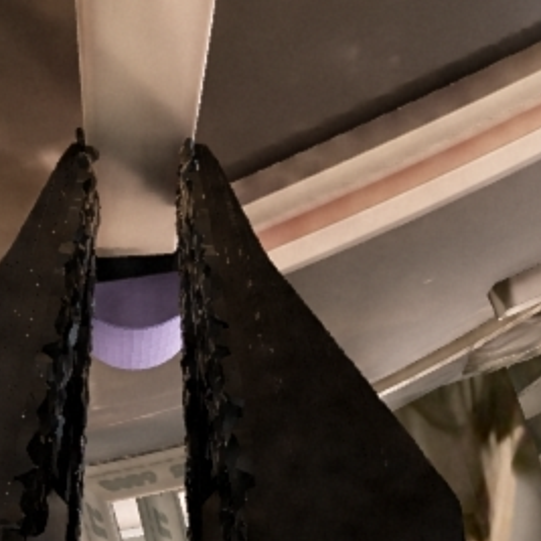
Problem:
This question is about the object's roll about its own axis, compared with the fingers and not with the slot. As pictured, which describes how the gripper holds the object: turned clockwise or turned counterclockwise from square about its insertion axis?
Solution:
It's held turned counterclockwise from square.
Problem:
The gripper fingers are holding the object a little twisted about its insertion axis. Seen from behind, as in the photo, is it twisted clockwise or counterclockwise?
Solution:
Counterclockwise
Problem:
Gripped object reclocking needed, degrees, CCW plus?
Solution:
-5°
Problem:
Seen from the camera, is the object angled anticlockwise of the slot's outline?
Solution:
No
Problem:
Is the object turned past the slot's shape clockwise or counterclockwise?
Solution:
clockwise
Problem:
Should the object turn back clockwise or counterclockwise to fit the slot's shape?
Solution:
counterclockwise
